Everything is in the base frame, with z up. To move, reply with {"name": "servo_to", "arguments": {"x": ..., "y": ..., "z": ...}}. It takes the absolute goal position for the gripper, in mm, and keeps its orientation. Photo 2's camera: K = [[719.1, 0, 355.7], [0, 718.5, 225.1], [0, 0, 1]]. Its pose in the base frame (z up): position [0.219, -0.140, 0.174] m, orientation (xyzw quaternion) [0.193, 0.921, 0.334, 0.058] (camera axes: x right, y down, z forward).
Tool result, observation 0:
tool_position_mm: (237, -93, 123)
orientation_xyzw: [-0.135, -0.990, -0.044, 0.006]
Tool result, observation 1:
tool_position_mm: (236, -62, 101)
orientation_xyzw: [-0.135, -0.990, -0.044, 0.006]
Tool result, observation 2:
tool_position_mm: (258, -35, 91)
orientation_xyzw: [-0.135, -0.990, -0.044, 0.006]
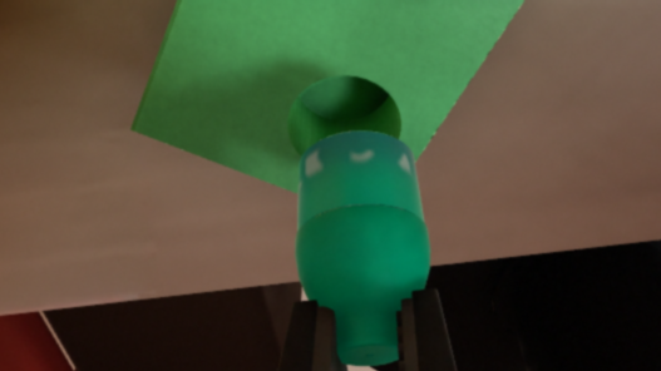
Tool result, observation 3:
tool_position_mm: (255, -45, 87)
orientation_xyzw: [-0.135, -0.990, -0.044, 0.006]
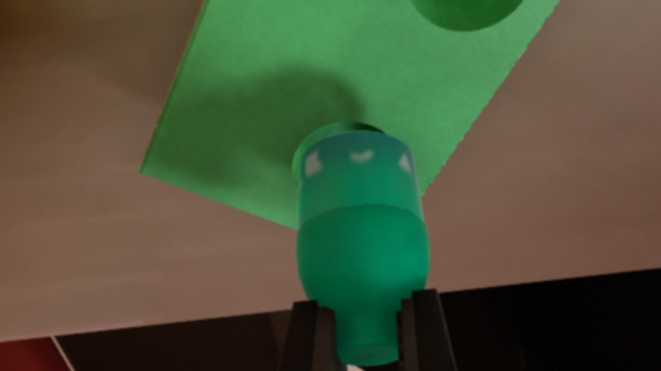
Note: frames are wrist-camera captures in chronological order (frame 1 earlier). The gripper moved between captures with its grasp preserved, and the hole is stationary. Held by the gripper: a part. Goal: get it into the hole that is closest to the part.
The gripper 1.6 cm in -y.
{"name": "servo_to", "arguments": {"x": 255, "y": -61, "z": 87}}
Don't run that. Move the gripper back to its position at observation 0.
{"name": "servo_to", "arguments": {"x": 237, "y": -93, "z": 123}}
